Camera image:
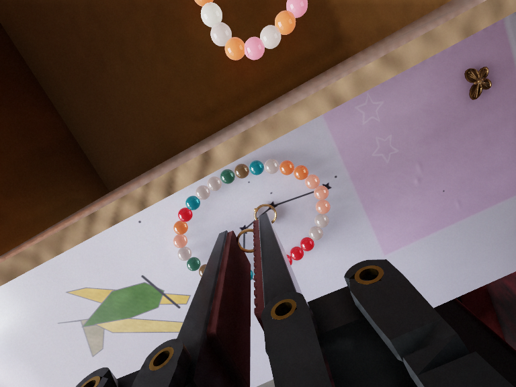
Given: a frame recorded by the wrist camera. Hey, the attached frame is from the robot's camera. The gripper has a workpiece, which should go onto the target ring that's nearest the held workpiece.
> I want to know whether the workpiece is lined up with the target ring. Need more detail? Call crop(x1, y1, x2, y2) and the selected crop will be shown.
crop(210, 180, 310, 280)
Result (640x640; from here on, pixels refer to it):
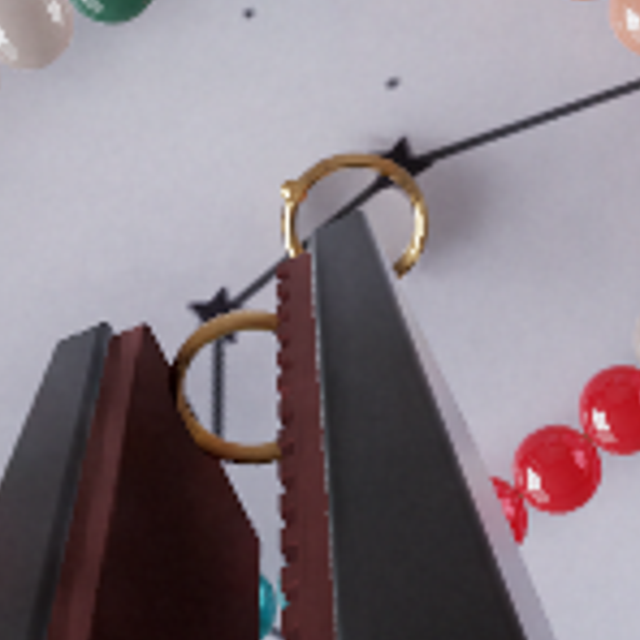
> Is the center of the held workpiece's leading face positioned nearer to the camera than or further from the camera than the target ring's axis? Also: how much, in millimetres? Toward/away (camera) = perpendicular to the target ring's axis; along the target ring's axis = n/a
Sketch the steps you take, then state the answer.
Leading end at (254, 377), target ring at (351, 225)
Gap along the axis ≈ 17.4 mm
Pushed straight on, it lands at (255, 296)
Its miss has a component of 65.0 px further from the camera
Scale that way ≈ 11.04 px/mm
Offset = 65.0 / 11.04 = 5.9 mm
Answer: further, 5.9 mm
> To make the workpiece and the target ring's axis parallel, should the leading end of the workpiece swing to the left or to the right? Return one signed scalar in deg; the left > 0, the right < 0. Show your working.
Leading end at (254, 377)
10 mm back along its center line: (256, 440)
If it were straight, that would be at (253, 434)
The difference has a component of 2.3 px to the right
At about 14.08 px/mm, that's 2.3 / 14.08 = 0.2 mm
Its tail end leans asin(0.2 / 10) = 1° that way, so its leading end points to the left
Answer: -1
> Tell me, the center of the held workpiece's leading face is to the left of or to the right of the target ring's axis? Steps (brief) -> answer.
Leading end at (254, 377), target ring at (351, 225)
Gap along the axis ≈ 17.4 mm
Pushed straight on, it lands at (255, 296)
Its miss has a component of 100.0 px to the left
Scale that way ≈ 11.76 px/mm
Offset = 100.0 / 11.76 = 8.5 mm
Answer: left
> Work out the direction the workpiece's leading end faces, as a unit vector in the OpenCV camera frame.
[-0.04, -0.30, 0.95]
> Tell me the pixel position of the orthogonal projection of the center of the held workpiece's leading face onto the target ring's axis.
(361, 299)
